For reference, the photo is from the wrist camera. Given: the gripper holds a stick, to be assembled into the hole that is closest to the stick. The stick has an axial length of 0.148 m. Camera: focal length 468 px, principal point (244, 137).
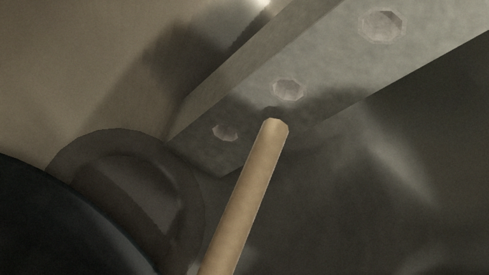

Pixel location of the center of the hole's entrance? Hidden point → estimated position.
(288, 90)
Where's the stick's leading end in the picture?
(276, 126)
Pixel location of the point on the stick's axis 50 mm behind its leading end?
(230, 237)
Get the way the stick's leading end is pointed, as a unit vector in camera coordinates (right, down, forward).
[0.35, -0.77, 0.53]
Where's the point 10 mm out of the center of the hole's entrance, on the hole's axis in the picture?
(282, 108)
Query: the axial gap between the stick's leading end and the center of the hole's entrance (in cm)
1.6 cm
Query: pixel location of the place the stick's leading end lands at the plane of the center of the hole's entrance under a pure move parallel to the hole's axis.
(284, 97)
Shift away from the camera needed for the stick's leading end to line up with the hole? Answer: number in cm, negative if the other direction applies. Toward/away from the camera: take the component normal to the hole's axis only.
-0.5
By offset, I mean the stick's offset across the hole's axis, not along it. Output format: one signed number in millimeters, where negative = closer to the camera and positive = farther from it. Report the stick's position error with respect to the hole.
5
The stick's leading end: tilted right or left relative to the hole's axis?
Right
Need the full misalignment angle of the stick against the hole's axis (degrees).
5.4 deg
